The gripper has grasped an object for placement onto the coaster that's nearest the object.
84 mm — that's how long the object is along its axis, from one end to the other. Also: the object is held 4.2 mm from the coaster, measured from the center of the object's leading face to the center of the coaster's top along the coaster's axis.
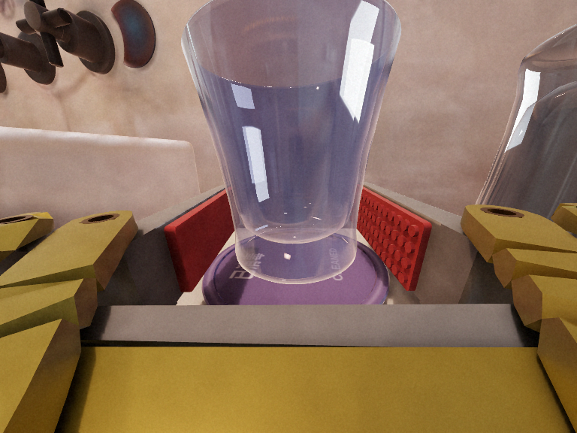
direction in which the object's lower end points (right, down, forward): [0.04, 0.93, 0.35]
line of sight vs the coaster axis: 60°
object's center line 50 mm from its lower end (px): [292, 150]
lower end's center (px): [295, 246]
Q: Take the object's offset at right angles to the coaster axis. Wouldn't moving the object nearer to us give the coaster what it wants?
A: Yes
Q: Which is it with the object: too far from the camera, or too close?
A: Too far from the camera, 6.0 mm.
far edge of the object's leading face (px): [294, 224]
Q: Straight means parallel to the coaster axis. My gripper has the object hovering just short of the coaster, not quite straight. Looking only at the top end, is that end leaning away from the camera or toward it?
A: Toward the camera.
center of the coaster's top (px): [293, 259]
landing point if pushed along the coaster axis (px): [295, 253]
